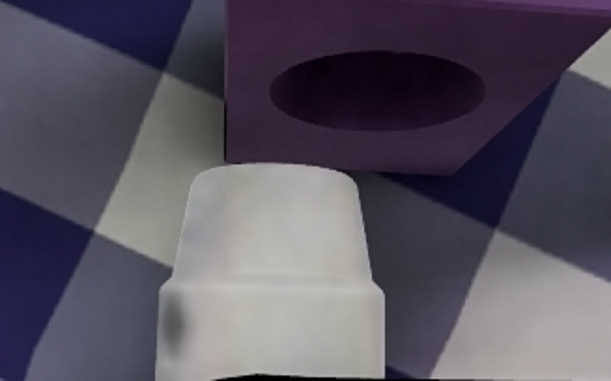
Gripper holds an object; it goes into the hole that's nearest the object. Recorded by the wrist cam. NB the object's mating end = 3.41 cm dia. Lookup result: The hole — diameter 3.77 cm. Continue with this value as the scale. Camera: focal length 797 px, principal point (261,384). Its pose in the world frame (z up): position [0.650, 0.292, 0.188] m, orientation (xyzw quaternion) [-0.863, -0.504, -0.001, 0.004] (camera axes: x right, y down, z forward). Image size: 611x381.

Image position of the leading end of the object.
(274,174)
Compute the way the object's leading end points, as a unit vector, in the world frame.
[-0.86, 0.51, 0.09]
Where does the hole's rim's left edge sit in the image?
(268,94)
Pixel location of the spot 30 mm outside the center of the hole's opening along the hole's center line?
(367,266)
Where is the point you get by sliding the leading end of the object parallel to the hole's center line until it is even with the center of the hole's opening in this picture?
(278,90)
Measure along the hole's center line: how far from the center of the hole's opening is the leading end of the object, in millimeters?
14.8 mm
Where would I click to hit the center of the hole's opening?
(375,96)
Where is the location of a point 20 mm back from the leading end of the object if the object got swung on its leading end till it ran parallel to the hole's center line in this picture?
(269,288)
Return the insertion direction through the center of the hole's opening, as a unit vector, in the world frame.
[-0.85, 0.53, 0.00]
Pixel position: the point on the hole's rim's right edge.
(484,98)
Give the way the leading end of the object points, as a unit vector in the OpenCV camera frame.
[0.02, -1.00, -0.09]
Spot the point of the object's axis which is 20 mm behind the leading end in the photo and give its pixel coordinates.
(271,289)
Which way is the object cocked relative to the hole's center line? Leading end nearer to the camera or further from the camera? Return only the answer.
Nearer
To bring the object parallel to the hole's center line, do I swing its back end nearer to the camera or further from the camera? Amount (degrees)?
5 degrees nearer
